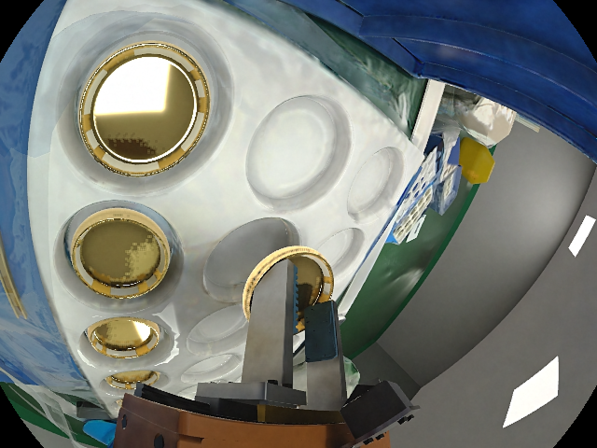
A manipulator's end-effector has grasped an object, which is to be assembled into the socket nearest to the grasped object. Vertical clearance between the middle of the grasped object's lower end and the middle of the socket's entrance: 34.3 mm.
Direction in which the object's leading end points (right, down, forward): [-0.52, -0.22, 0.82]
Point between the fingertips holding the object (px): (300,290)
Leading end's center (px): (287,291)
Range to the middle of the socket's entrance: 18.0 cm
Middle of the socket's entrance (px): (256,264)
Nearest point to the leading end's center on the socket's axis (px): (279,297)
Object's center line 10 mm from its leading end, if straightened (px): (295,301)
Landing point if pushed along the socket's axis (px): (263,259)
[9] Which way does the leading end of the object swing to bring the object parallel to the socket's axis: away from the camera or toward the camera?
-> Toward
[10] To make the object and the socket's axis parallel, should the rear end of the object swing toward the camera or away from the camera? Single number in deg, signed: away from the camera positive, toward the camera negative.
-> 21
